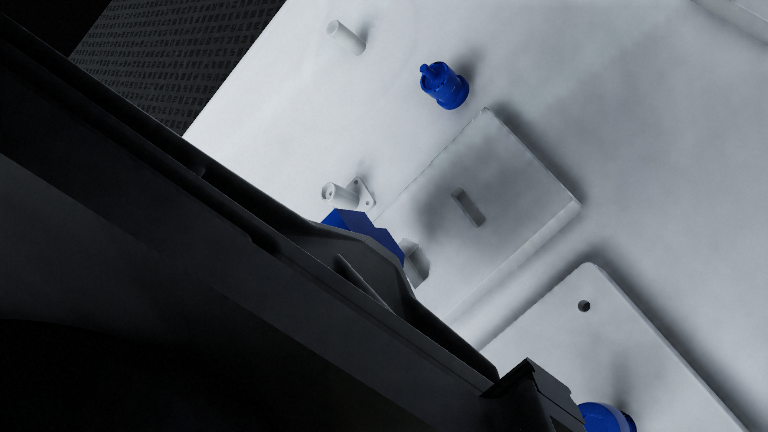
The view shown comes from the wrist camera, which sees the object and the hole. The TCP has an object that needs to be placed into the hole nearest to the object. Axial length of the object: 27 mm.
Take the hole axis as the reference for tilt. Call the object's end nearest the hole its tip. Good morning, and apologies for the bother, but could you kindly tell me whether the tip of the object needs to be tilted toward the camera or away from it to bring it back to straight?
Toward

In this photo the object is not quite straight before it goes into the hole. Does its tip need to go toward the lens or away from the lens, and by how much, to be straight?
Toward the lens, 12°

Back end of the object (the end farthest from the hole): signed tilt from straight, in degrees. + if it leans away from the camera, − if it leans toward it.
-12°

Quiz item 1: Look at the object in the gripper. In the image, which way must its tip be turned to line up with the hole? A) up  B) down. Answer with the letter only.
B

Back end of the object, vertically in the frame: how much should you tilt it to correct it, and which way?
9°, up

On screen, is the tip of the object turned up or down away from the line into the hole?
up
